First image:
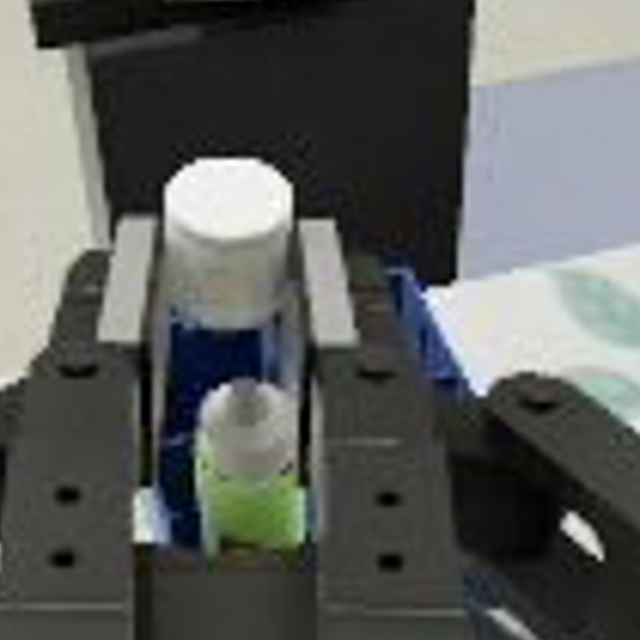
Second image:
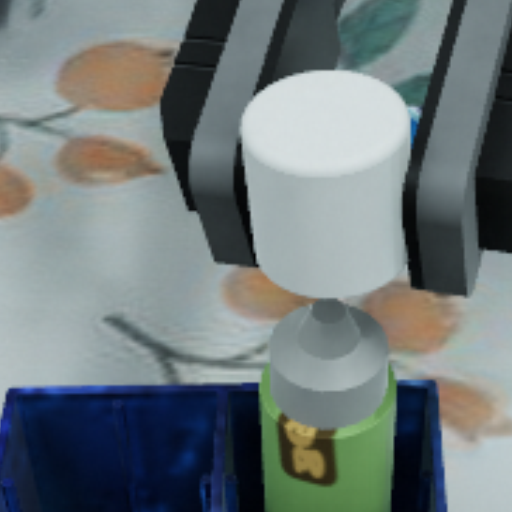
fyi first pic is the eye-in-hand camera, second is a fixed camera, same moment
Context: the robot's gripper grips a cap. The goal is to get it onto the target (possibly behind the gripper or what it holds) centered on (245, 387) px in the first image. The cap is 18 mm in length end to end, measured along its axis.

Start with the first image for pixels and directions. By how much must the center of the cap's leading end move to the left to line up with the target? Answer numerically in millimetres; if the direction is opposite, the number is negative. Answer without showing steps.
-1.6
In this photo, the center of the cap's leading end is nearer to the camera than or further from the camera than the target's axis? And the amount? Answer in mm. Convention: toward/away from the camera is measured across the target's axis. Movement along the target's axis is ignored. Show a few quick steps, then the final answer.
The first image: bottom at (227, 289), target at (245, 387)
The second image: bottom at (334, 246), target at (328, 310)
Let g be the gap along the axis, d the offset away from the first image's camera, and s the offset to the right in the first image
s ≈ -1.6 mm
In the first image it looks 14.7 mm out along the axis: 0.69 g + 0.73 d = 14.7
In the second image it looks 7.3 mm out along the axis: 0.69 g - 0.71 d + 0.15 s = 7.3
Solving: g = 16.0 mm, d = 5.0 mm
Answer: further, 5.0 mm
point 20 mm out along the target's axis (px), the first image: (238, 291)
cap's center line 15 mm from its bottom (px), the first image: (228, 211)
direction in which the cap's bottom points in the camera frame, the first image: [-0.01, 0.73, 0.69]
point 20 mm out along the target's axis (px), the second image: (329, 188)
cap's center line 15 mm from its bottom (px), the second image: (326, 140)
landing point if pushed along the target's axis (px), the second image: (333, 342)
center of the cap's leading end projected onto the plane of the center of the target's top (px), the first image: (232, 364)
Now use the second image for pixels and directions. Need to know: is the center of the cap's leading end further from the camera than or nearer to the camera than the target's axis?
nearer
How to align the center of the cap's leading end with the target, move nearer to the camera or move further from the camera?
further
